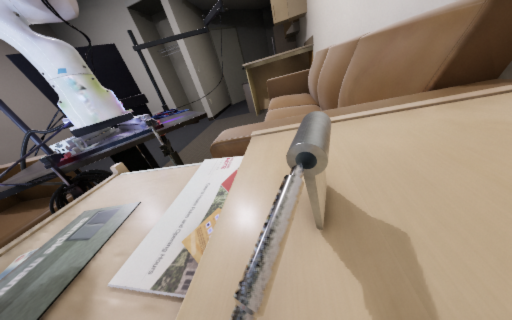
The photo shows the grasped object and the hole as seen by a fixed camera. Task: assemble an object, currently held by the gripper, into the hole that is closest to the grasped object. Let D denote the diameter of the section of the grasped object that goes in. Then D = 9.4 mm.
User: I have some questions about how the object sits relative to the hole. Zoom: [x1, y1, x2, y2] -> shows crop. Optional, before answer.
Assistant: [260, 140, 360, 240]
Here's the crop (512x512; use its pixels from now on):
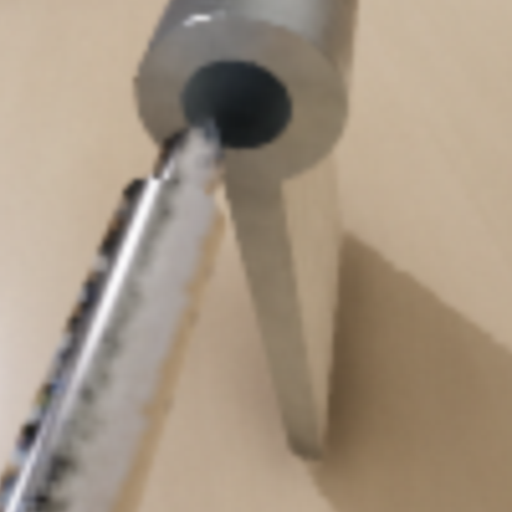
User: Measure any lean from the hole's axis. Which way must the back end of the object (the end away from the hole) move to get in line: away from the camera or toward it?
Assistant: Toward it
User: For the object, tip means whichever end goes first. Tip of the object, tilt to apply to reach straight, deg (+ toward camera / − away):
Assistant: -10°
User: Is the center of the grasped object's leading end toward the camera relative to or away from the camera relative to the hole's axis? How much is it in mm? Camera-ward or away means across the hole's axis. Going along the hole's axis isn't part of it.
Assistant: toward, 1 mm
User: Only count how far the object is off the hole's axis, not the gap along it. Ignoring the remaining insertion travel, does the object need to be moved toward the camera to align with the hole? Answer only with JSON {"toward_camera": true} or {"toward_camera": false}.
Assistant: {"toward_camera": false}
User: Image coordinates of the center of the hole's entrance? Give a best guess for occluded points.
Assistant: (234,106)
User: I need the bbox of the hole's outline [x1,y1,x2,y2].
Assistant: [181, 60, 292, 149]
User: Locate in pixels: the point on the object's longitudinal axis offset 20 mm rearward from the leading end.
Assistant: (145,287)
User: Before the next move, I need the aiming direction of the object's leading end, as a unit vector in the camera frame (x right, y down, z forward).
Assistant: [0.43, -0.68, 0.60]
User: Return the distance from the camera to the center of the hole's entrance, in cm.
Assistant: 8.4 cm
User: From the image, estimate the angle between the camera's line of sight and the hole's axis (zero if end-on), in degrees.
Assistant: 35°
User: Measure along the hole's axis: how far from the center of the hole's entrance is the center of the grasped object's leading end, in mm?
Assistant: 5 mm
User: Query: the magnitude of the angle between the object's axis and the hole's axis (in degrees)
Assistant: 10°
